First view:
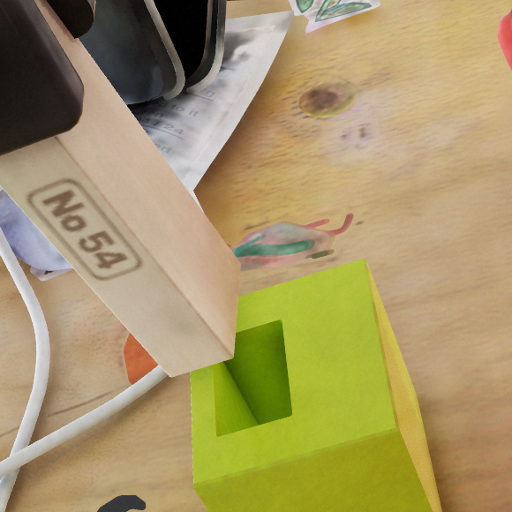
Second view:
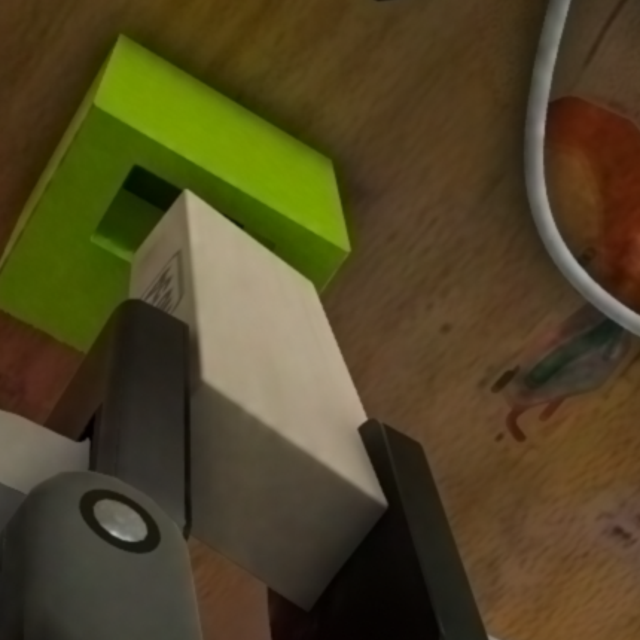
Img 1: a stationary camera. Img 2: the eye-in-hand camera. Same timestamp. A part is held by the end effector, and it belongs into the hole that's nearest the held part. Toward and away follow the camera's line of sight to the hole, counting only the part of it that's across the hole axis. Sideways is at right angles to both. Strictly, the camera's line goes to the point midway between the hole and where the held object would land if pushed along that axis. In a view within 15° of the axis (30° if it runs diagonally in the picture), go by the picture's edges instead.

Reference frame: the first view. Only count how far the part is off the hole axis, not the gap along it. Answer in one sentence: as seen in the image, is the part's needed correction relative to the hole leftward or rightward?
Its needed correction is rightward.
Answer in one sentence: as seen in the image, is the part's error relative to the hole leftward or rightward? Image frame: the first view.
Its error is leftward.
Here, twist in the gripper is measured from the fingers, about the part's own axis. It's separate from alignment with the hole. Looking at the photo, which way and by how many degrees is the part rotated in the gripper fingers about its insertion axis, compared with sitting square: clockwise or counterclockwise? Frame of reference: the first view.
clockwise, 7°
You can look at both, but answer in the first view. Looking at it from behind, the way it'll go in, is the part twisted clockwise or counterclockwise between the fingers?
clockwise
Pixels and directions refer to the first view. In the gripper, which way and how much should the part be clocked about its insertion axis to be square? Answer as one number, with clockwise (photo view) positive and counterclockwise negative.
-7°
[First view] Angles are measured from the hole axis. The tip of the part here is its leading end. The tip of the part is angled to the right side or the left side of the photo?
It is angled to the right side.
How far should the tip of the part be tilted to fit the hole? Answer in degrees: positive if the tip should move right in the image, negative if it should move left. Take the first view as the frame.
-8°
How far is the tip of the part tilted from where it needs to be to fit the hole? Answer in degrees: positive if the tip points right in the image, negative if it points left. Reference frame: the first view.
+8°
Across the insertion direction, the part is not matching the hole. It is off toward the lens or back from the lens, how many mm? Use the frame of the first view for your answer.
Back from the lens, 6.3 mm.
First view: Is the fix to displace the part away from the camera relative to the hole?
No
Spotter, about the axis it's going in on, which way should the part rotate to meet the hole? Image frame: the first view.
Counterclockwise
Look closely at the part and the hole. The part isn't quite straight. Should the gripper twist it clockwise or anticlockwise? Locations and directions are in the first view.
anticlockwise
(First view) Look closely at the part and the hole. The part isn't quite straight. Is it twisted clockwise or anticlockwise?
clockwise
